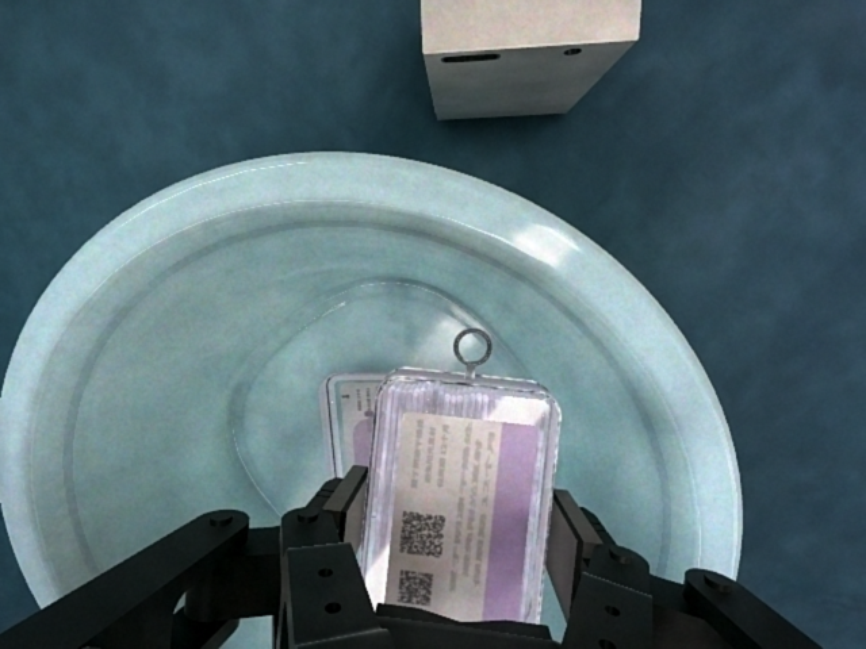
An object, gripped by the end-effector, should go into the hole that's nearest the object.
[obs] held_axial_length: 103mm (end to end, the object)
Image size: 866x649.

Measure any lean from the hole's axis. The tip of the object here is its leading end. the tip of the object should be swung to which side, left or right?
left
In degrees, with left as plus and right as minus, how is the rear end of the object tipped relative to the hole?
+7°
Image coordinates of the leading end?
(474, 327)
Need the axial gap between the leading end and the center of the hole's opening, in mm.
77.2 mm
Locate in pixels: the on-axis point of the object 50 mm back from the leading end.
(459, 480)
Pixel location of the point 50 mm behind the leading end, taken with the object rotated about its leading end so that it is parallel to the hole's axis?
(476, 466)
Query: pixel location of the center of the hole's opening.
(470, 58)
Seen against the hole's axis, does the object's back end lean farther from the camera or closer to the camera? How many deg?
closer, 13°
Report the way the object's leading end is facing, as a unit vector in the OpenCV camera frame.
[0.10, -0.99, -0.02]
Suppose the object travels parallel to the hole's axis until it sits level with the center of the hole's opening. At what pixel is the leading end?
(470, 59)
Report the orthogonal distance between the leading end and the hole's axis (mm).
0.7 mm
